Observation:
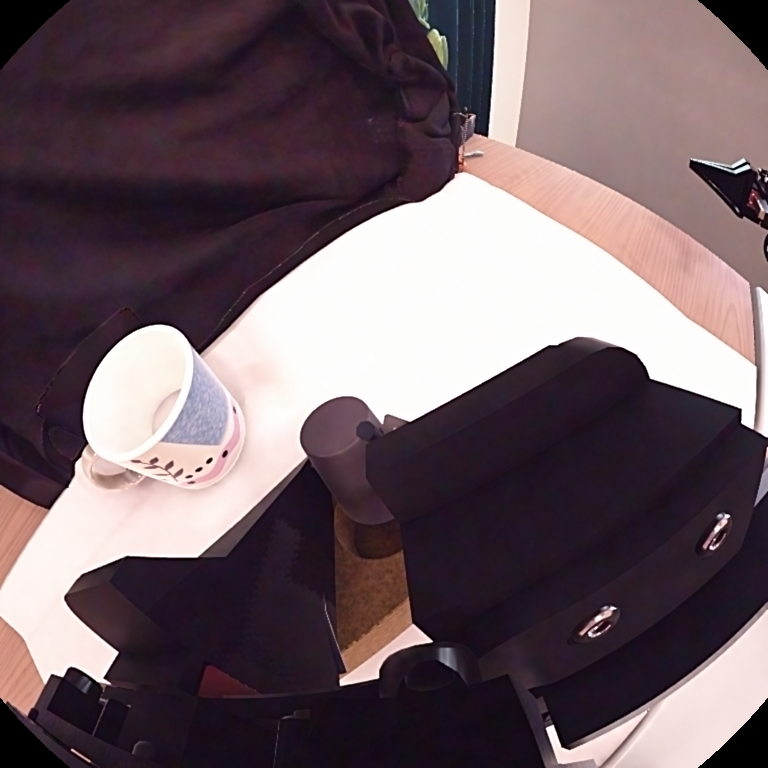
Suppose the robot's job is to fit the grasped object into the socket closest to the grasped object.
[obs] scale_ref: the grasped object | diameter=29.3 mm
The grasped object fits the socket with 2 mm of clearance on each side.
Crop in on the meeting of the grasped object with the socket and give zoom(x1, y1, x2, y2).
zoom(270, 370, 480, 580)
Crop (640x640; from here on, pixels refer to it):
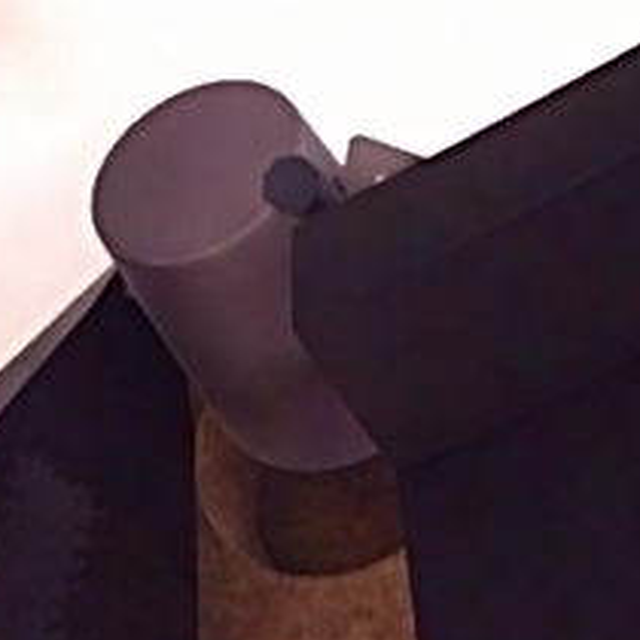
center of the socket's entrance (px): x=324, y=440
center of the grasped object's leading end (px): x=327, y=352
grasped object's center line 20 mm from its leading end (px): x=257, y=255
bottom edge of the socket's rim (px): x=322, y=577
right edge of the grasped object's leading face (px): x=454, y=331
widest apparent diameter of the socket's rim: 283 px
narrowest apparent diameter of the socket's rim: 249 px
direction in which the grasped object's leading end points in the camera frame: [0.34, 0.69, 0.64]
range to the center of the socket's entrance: 12.3 cm
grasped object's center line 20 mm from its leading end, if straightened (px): x=263, y=266
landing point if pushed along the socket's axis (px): x=348, y=378
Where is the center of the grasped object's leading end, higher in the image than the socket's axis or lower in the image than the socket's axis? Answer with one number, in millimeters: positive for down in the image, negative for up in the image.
-7.6
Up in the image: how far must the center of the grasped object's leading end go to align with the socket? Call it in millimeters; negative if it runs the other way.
-7.6
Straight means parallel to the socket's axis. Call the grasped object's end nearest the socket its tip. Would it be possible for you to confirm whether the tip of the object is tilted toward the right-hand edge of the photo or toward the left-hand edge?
It is tilted toward the right-hand edge.
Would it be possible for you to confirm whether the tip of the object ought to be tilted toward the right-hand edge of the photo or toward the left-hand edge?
It ought to be tilted toward the left-hand edge.
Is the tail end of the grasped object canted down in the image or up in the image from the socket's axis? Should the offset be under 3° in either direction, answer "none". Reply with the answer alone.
up
